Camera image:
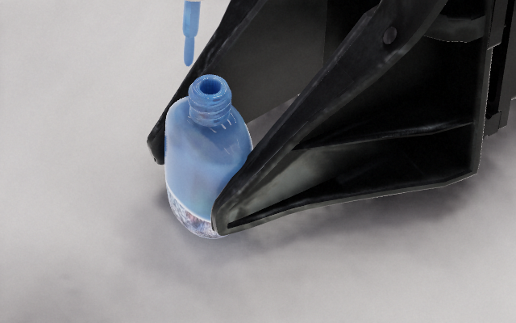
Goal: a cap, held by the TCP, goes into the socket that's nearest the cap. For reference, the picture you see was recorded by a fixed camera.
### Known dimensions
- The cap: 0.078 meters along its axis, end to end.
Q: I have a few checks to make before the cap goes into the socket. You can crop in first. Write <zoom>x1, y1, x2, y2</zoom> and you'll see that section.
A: <zoom>110, 0, 270, 160</zoom>
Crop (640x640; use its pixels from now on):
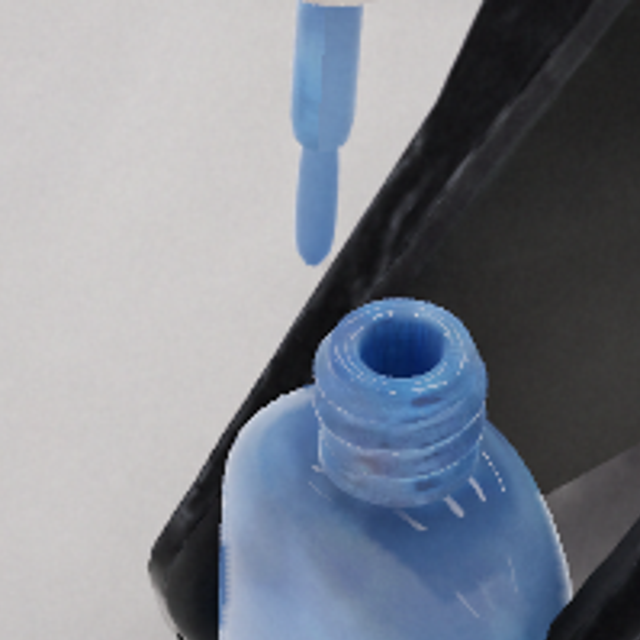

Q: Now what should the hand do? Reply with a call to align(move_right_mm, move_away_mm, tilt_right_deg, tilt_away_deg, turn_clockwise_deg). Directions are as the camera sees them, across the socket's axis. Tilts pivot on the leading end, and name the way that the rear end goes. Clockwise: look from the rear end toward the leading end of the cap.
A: align(6.6, -7.2, -2, 5, 0)

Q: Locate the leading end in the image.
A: [312, 259]

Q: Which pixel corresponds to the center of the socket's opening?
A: [401, 346]

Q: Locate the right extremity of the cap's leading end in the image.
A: [331, 260]

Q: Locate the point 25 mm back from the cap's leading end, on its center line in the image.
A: [329, 18]

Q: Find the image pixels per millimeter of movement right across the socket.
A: 13.7

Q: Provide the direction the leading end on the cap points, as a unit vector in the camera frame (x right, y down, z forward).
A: [-0.07, 0.65, 0.76]

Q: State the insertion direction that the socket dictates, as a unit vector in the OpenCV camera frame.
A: [-0.03, 0.71, 0.70]

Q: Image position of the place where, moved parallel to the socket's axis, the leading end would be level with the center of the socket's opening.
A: [312, 279]
